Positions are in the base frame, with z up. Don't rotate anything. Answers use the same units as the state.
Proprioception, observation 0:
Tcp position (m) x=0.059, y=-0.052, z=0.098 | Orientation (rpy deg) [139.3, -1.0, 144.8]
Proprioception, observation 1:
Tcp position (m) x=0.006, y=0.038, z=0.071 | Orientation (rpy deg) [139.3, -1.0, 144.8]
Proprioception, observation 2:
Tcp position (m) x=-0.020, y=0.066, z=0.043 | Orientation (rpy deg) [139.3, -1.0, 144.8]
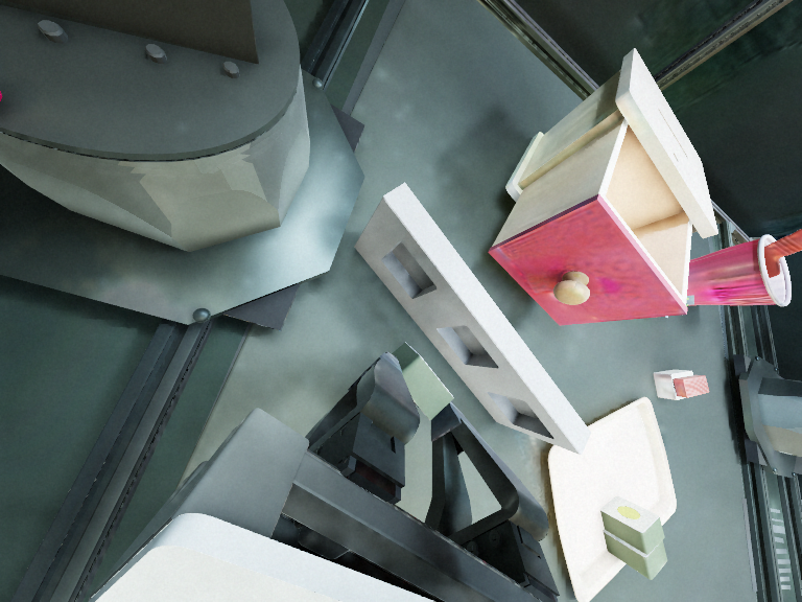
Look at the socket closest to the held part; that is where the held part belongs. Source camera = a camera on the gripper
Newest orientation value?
[139.3, -1.0, 144.8]
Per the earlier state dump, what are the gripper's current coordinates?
x=-0.020, y=0.066, z=0.043
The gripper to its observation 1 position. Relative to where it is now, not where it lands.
x=0.026, y=-0.028, z=0.028
